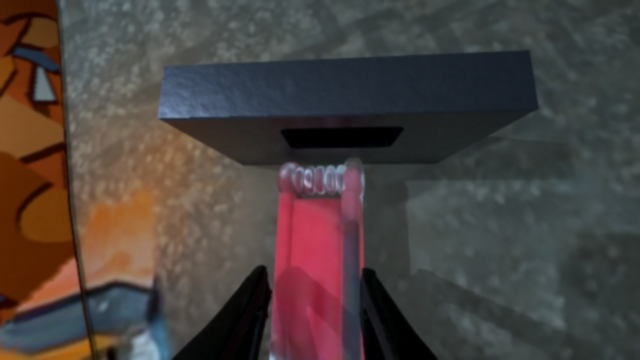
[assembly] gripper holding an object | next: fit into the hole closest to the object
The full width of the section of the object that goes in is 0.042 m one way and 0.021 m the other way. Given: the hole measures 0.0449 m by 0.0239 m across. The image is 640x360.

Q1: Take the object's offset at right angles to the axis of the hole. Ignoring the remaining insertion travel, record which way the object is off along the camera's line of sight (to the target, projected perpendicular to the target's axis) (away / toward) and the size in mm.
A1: Away, 28 mm
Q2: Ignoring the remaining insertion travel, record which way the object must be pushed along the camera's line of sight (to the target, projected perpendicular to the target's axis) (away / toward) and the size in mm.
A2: Toward, 28 mm
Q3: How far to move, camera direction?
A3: 28 mm toward the camera.
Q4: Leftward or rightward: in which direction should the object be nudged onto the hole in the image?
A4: Rightward
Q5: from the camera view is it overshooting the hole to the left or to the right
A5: to the left
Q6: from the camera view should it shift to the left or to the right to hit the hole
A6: to the right
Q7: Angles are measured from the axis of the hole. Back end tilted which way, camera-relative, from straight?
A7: Toward the camera.
